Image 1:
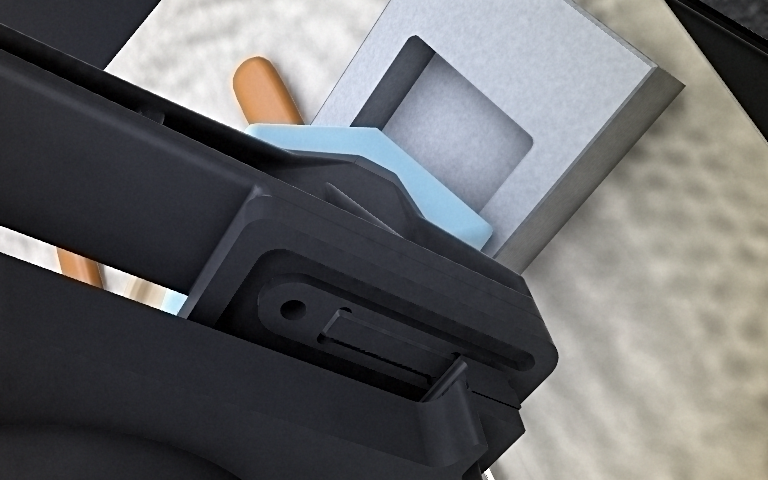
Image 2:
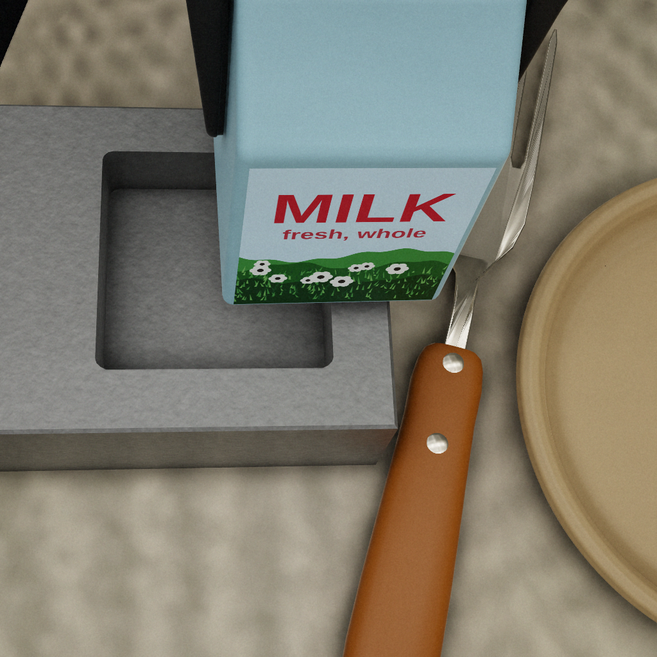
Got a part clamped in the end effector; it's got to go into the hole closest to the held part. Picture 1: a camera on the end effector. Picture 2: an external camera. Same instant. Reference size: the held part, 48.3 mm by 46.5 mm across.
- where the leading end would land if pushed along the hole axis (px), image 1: [398, 236]
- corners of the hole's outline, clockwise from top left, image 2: [102, 150], [324, 154], [333, 367], [94, 369]
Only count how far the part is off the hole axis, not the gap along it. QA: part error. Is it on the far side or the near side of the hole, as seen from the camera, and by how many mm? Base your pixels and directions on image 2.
Far side, 13.4 mm
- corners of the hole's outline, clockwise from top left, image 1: [412, 31], [537, 141], [429, 275], [324, 163]
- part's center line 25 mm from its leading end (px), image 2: [338, 141]
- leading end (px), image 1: [393, 237]
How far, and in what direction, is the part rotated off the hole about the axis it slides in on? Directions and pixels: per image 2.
2 degrees counterclockwise
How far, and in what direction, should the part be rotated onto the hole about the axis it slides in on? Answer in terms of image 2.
2 degrees clockwise
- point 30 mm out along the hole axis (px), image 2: [215, 191]
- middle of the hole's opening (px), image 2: [215, 256]
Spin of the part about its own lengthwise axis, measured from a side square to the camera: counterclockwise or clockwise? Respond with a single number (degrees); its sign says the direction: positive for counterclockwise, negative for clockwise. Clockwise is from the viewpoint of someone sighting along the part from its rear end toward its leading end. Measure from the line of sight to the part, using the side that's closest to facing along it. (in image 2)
17
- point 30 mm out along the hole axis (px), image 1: [361, 145]
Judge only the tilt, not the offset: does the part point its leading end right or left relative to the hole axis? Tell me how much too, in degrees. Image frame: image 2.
1 deg left
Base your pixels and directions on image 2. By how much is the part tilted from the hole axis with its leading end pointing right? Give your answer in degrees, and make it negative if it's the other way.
-1
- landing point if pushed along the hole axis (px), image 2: [321, 213]
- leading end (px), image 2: [322, 207]
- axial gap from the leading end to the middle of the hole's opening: 3.0 mm
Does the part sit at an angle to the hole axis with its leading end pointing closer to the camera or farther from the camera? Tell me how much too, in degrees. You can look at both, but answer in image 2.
5 deg closer
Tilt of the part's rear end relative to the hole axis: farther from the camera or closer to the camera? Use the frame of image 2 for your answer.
farther
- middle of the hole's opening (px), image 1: [420, 153]
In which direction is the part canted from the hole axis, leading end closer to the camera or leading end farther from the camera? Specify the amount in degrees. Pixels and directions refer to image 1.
2 deg farther
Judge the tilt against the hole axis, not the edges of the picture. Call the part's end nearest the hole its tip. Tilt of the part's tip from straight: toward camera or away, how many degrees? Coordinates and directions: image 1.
Away, 2°
